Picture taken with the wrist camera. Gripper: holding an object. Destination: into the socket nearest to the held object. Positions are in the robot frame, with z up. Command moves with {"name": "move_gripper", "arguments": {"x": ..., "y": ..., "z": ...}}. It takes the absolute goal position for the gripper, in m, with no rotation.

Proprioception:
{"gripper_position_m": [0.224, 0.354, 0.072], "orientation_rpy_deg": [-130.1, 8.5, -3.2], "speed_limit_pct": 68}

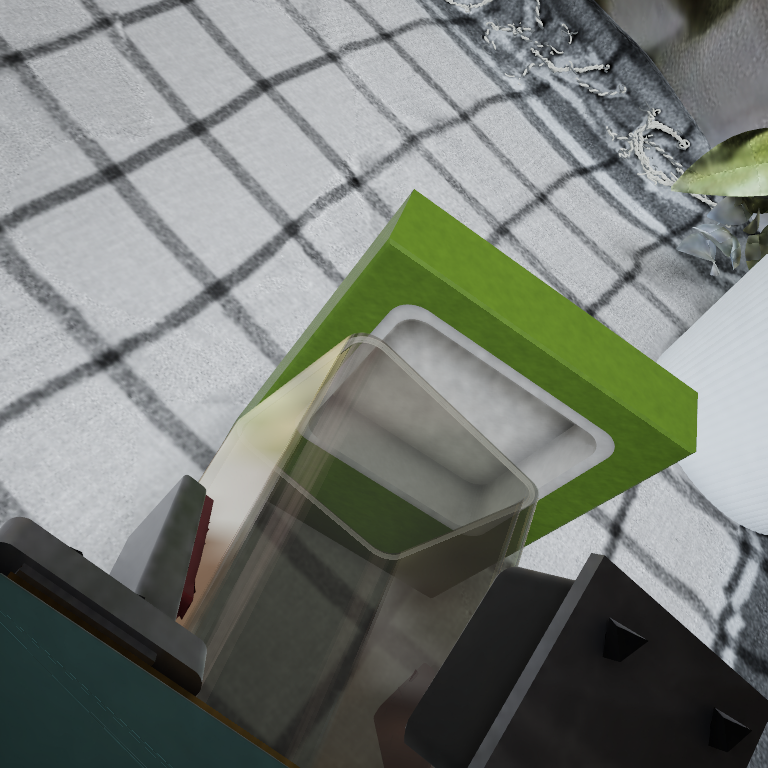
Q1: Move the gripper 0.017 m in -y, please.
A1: {"name": "move_gripper", "arguments": {"x": 0.224, "y": 0.337, "z": 0.072}}
